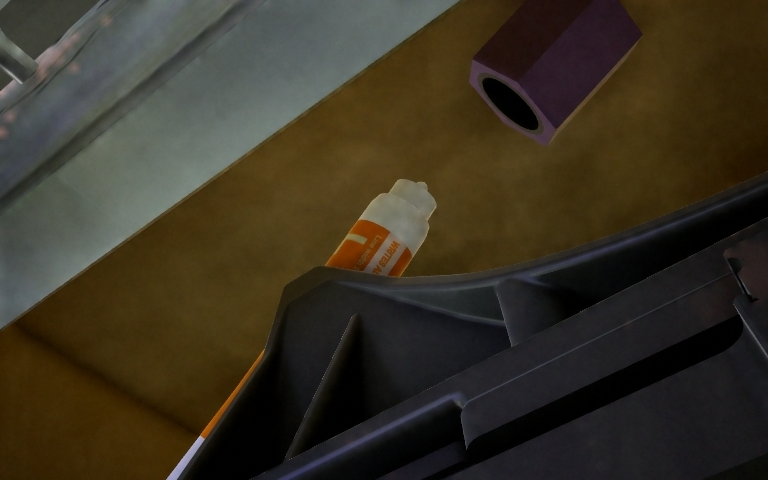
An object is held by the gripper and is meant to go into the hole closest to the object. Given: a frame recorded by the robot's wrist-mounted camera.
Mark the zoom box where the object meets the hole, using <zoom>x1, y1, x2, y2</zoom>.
<zoom>340, 0, 760, 420</zoom>
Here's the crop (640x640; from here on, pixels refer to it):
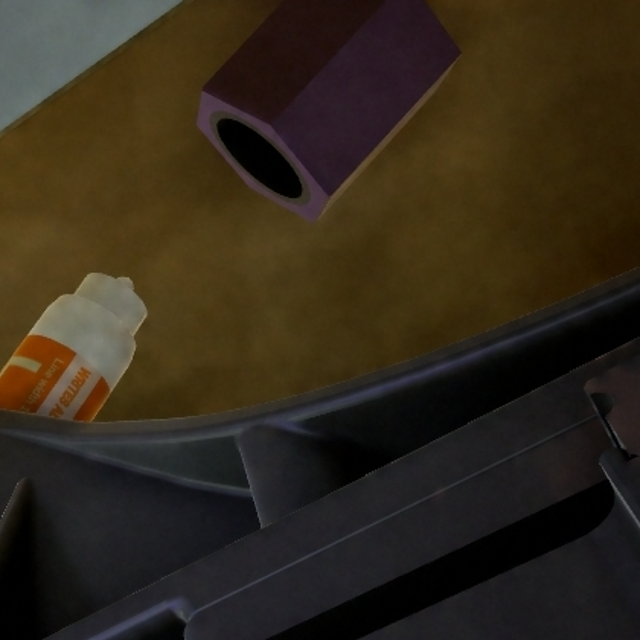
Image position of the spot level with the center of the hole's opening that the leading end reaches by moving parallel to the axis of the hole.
(262, 134)
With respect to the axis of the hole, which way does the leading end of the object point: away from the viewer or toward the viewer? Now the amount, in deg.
Away, 16°
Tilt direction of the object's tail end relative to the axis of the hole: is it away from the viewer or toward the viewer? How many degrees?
Toward, 16°
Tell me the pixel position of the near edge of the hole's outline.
(272, 145)
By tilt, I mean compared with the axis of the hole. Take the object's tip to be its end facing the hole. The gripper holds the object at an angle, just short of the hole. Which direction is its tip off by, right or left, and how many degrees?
Left, 7 degrees
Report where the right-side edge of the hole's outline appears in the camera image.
(299, 196)
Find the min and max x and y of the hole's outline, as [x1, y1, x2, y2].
[216, 118, 302, 198]
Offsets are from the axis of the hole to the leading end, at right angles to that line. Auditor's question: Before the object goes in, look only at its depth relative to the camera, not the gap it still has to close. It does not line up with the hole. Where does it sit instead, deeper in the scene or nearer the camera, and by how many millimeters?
Nearer the camera, 10.9 mm
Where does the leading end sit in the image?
(128, 279)
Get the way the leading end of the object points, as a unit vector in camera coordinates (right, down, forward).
[0.54, -0.77, 0.33]
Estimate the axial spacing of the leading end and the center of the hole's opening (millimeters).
35.1 mm
